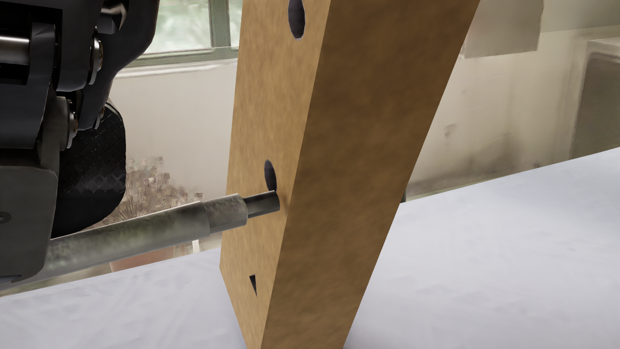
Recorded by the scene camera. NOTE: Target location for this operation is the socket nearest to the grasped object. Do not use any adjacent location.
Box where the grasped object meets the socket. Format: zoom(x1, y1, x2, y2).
zoom(130, 90, 320, 280)
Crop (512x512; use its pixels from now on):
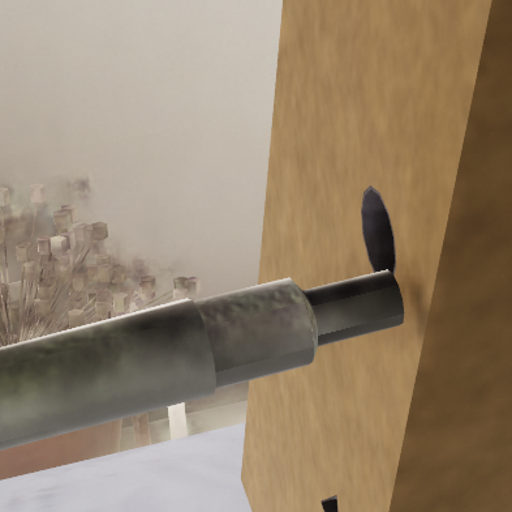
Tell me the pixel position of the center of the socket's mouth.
(378, 236)
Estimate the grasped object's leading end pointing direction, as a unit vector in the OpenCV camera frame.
[0.91, -0.22, 0.35]
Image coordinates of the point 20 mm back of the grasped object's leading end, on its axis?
(207, 344)
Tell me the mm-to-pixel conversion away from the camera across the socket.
2.8
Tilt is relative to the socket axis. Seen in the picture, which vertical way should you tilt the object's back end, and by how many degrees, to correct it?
Up, 3°
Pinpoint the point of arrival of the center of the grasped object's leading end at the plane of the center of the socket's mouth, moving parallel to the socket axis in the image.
(410, 294)
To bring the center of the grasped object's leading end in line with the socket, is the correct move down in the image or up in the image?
up
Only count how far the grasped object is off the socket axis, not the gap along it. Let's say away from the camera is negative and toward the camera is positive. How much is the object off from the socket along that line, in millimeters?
+7.4 mm
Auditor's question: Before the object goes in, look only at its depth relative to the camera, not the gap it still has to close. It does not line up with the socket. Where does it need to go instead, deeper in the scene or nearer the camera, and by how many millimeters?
Deeper in the scene, 7.4 mm
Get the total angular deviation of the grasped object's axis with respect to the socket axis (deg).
3
